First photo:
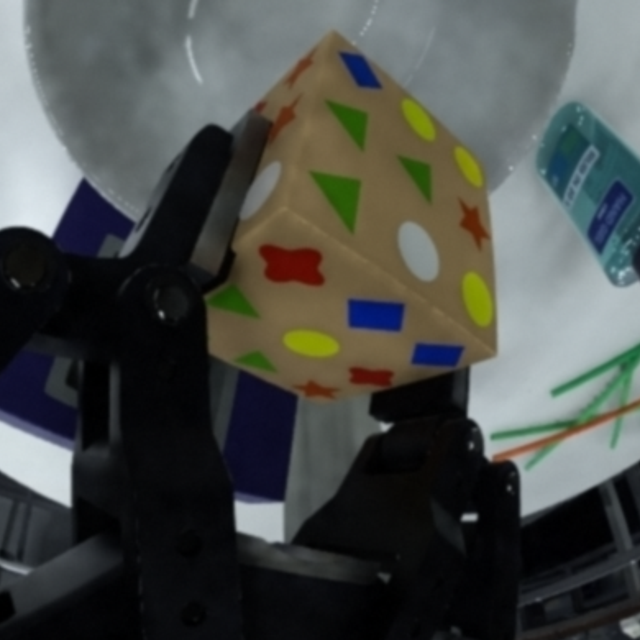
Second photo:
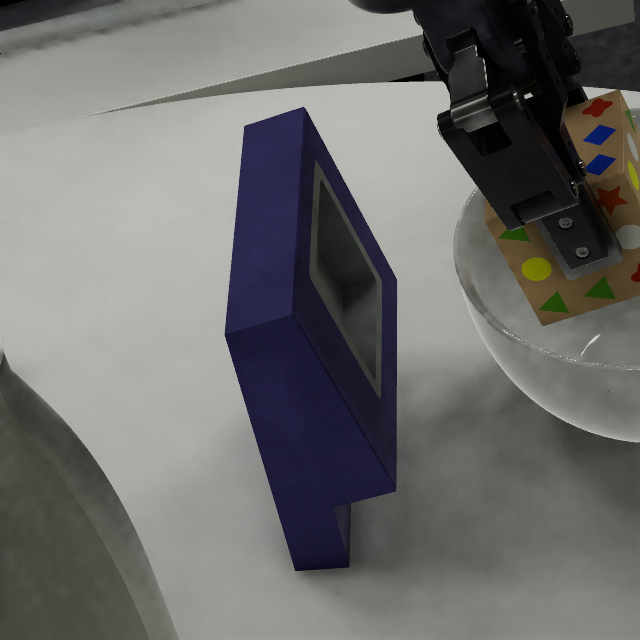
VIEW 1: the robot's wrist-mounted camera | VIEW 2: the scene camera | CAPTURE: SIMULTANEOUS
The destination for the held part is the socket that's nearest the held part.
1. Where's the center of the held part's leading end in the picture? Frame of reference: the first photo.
(261, 277)

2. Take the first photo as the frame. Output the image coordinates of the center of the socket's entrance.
(160, 344)

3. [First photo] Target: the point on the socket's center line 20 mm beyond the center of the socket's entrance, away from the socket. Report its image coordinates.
(183, 329)

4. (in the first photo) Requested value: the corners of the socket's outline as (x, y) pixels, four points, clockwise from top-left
(114, 249), (238, 309), (212, 441), (62, 385)

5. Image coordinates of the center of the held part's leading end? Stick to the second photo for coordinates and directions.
(511, 231)

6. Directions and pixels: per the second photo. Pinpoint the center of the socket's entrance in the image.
(347, 279)

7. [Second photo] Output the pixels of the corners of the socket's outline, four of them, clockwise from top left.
(320, 176), (376, 280), (375, 382), (315, 277)

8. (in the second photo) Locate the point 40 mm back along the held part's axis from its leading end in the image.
(612, 197)

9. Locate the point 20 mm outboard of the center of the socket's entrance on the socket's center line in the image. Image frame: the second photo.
(396, 264)

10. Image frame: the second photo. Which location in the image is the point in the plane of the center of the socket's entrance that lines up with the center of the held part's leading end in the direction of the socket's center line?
(347, 280)

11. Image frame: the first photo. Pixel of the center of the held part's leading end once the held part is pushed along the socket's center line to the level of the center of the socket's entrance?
(161, 345)

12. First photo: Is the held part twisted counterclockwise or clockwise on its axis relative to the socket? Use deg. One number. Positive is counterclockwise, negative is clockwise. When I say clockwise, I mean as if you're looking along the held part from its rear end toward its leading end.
-4

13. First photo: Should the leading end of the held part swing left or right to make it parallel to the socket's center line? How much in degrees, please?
0°

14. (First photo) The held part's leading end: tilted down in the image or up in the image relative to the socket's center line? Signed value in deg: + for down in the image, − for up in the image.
-3

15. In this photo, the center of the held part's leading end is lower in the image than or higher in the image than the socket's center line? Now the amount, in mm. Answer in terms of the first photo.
lower, 0.1 mm

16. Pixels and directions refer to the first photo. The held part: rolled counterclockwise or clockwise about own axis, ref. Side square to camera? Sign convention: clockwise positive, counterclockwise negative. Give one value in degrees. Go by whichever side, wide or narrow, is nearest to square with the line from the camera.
-35

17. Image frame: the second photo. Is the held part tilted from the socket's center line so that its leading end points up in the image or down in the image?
down

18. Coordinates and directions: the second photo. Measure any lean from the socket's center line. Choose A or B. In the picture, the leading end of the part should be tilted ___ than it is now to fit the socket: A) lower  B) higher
B
